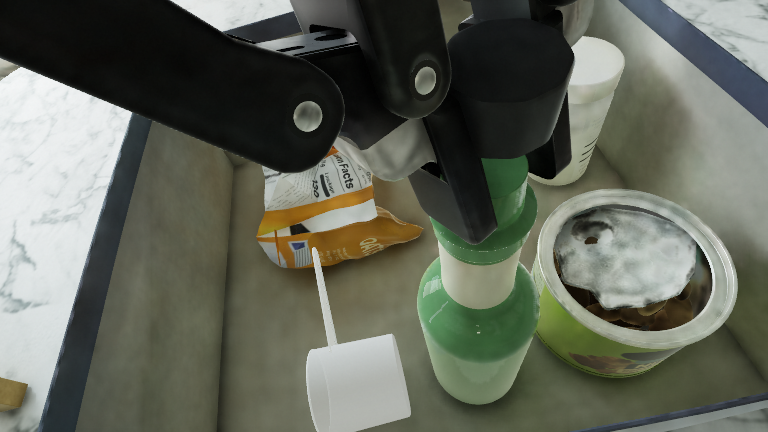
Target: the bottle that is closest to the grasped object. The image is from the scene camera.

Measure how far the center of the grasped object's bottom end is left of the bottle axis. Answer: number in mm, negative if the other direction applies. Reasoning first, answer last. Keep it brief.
Bottom at (497, 117), bottle at (483, 165)
Gap along the axis ≈ 14.1 mm
Pushed straight on, it lands at (493, 163)
Its miss has a component of 9.9 px right
Scale that way ≈ 4.47 px/mm
Offset = 9.9 / 4.47 = 2.2 mm
Answer: -2.2
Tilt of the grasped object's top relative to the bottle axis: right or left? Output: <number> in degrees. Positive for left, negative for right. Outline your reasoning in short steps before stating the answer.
Bottom at (497, 117)
10 mm back along its center line: (501, 77)
If it were straight, that would be at (500, 75)
The difference has a component of 1.3 px right
At about 5.74 px/mm, that's 1.3 / 5.74 = 0.2 mm
Its top leans asin(0.2 / 10) = 1° that way, so its bottom points left
Answer: -1
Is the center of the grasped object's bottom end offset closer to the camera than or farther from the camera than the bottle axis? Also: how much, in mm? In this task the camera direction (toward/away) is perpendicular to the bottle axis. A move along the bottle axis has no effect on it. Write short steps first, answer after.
Bottom at (497, 117), bottle at (483, 165)
Gap along the axis ≈ 14.1 mm
Pushed straight on, it lands at (493, 163)
Its miss has a component of 1.9 px farther from the camera
Scale that way ≈ 3.3 px/mm
Offset = 1.9 / 3.3 = 0.6 mm
Answer: farther, 0.6 mm
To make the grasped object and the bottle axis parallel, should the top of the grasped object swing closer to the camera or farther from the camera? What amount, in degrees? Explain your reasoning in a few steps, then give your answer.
If it were straight, the grasped object would be seen about 47° from end-on
It's seen about 44° from end-on
Its top leans 47 - 44 = 3° closer to the camera, so its bottom points farther from the camera
Answer: farther, 3°
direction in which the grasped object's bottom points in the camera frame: [0.16, 0.50, 0.85]
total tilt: 4°
